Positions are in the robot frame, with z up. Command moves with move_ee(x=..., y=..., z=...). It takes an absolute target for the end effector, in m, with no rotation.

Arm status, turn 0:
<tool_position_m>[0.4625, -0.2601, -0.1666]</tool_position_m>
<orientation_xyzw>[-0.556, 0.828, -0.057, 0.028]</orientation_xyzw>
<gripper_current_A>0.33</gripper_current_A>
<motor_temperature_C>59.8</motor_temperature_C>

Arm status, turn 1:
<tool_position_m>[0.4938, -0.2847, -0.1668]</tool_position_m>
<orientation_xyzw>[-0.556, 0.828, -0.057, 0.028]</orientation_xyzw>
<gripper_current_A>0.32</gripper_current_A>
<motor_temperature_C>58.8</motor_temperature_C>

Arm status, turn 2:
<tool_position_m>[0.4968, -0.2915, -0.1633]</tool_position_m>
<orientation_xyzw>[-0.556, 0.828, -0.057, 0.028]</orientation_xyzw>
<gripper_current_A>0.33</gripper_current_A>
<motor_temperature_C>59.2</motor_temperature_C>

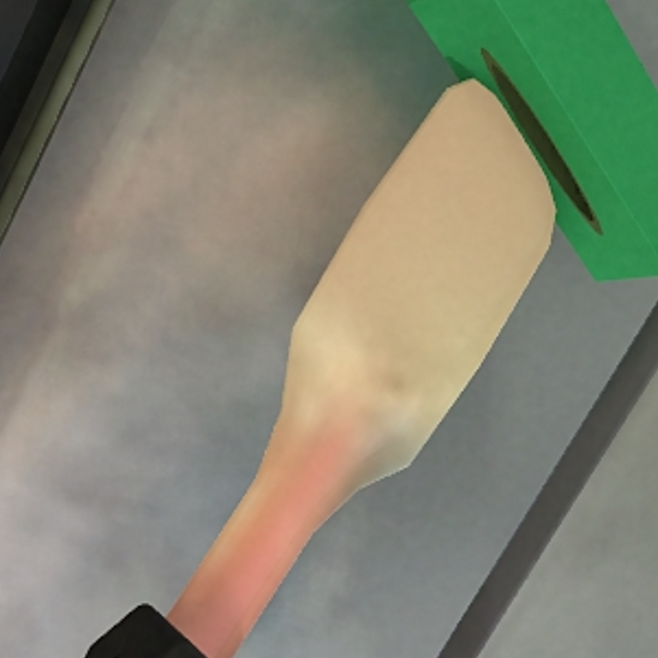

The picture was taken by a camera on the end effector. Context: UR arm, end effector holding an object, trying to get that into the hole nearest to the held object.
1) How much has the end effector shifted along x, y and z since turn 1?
[0.0030, -0.0068, 0.0035]

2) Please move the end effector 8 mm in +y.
move_ee(x=0.4968, y=-0.2835, z=-0.1633)
